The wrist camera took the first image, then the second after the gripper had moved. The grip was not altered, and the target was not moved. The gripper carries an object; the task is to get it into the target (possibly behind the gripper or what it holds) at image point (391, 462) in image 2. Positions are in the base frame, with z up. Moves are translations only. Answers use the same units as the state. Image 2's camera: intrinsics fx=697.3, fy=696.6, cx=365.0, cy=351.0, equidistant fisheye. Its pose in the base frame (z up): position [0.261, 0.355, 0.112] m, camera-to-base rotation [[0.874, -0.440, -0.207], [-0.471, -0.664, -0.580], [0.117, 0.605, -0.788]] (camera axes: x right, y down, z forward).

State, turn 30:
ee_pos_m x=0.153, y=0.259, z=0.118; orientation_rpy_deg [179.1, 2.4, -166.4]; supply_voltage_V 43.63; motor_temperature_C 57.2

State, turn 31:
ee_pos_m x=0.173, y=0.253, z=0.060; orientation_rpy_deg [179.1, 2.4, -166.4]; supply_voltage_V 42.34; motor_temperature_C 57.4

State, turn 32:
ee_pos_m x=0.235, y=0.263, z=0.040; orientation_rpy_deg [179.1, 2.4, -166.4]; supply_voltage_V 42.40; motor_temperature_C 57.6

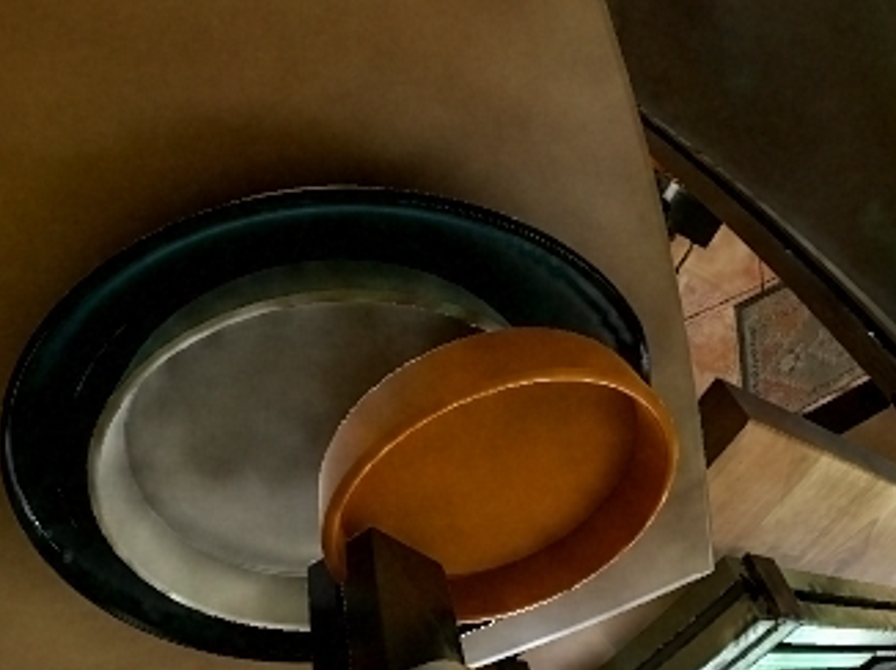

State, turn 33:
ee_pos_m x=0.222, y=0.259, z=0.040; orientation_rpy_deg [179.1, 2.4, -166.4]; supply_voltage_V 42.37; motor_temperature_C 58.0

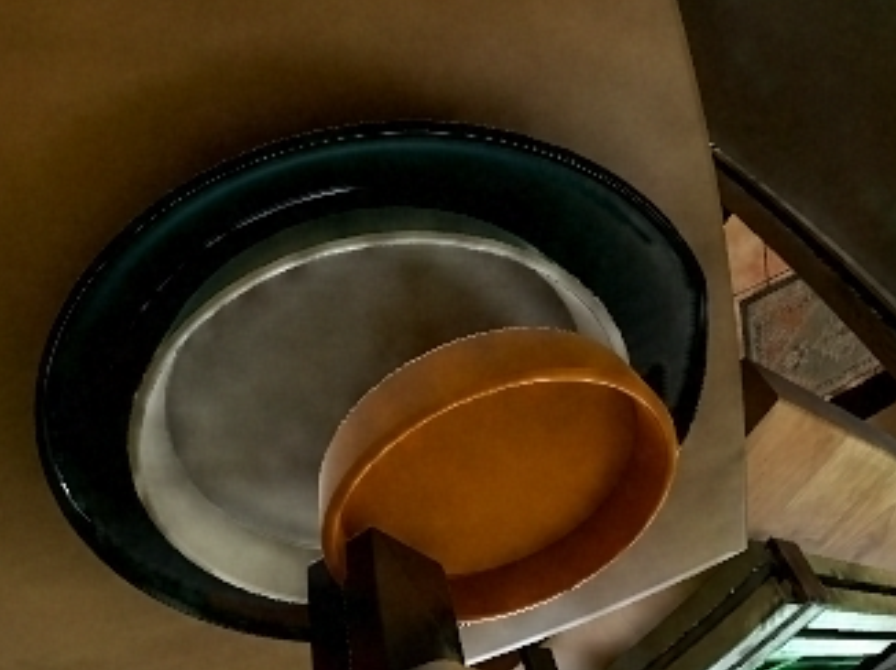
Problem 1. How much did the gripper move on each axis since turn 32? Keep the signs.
x=-0.013, y=-0.004, z=0.000
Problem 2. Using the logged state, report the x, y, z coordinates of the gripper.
x=0.222, y=0.259, z=0.040
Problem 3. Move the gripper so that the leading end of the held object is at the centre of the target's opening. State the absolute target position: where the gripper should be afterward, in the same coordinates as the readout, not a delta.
x=0.205, y=0.260, z=0.030
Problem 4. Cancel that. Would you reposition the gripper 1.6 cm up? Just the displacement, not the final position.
x=0.000, y=0.000, z=0.016
